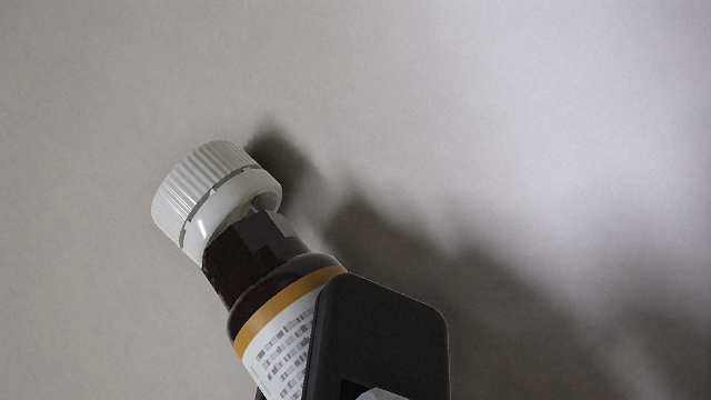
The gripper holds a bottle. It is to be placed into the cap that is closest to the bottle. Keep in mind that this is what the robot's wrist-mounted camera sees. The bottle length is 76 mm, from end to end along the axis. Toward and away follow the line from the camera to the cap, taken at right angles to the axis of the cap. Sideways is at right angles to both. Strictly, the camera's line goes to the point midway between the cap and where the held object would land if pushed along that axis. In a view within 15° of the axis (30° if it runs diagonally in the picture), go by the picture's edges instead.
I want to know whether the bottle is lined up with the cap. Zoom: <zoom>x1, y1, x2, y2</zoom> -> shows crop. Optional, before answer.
<zoom>90, 60, 410, 380</zoom>
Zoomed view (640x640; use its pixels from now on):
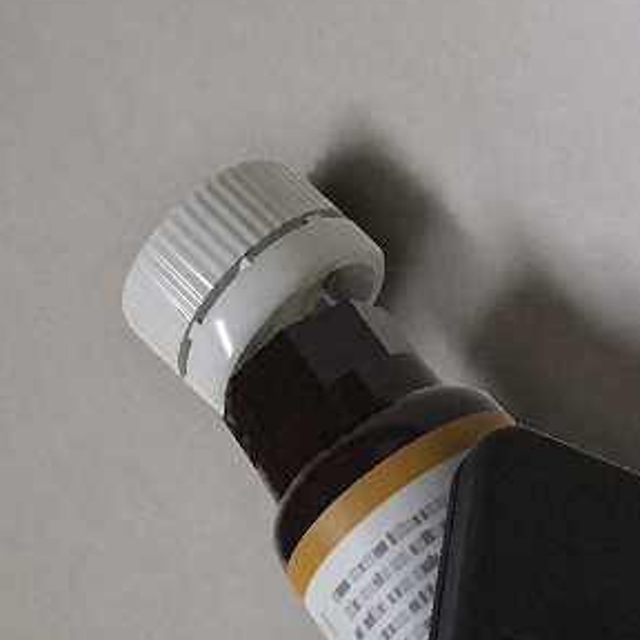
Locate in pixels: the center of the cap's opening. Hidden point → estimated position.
(306, 335)
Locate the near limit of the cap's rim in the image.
(281, 310)
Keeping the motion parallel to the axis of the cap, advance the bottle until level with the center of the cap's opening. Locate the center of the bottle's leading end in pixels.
(271, 332)
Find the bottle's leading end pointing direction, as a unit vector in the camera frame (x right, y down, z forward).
[-0.59, -0.72, 0.36]
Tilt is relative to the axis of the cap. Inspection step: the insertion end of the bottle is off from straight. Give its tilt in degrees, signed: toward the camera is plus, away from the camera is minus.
-5°
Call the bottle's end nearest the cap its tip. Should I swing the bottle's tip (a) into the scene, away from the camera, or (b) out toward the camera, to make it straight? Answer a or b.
b
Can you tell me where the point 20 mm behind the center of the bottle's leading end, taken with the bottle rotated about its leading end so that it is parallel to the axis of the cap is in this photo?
(457, 508)
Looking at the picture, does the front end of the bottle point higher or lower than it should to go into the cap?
higher
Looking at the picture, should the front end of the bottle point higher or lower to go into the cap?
lower
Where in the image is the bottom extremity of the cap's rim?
(240, 404)
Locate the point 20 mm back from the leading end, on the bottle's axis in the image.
(426, 531)
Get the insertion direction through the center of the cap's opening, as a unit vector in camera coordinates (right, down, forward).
[-0.73, -0.63, 0.26]
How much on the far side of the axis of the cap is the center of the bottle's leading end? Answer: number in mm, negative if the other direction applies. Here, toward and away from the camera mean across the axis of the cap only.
-7
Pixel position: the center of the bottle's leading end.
(304, 363)
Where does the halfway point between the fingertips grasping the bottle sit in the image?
(521, 572)
